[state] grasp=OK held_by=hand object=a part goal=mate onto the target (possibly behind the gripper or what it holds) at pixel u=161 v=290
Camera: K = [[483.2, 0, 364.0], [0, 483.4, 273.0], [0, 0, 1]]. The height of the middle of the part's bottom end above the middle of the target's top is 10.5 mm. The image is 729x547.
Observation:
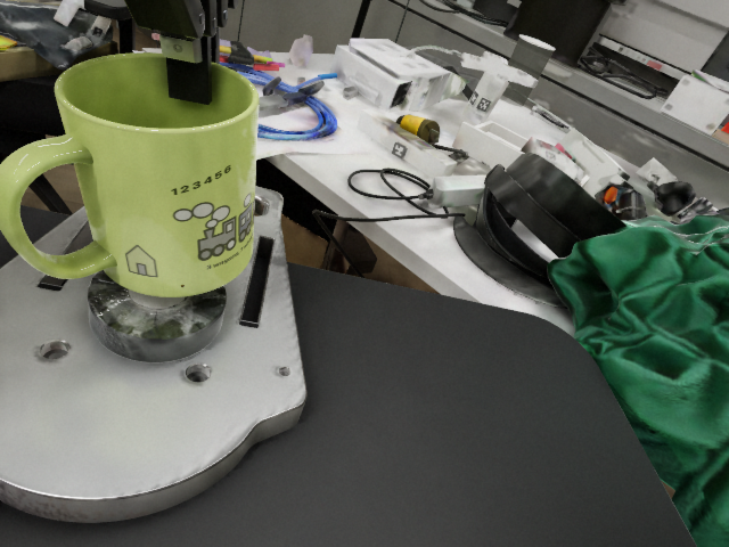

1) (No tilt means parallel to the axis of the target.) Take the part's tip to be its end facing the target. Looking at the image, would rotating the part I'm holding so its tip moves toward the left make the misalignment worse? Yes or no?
No
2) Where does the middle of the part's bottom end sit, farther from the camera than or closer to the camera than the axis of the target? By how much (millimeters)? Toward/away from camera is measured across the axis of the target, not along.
26 mm farther
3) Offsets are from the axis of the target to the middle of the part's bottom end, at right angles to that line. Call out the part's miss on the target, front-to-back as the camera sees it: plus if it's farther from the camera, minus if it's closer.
+26 mm
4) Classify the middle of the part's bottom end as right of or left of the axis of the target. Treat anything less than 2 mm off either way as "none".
right
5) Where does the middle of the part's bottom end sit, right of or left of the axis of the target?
right
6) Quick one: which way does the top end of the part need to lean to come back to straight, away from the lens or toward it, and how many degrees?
Away from the lens, 2°
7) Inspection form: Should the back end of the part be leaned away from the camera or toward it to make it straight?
The back end should be leaned 2° away from the camera.
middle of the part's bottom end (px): (179, 248)
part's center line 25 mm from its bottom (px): (175, 213)
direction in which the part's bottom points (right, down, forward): [-0.17, 0.74, 0.65]
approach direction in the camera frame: [-0.30, 0.76, 0.58]
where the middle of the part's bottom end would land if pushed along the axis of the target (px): (178, 262)
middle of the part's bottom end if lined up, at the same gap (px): (162, 276)
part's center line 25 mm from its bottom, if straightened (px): (182, 212)
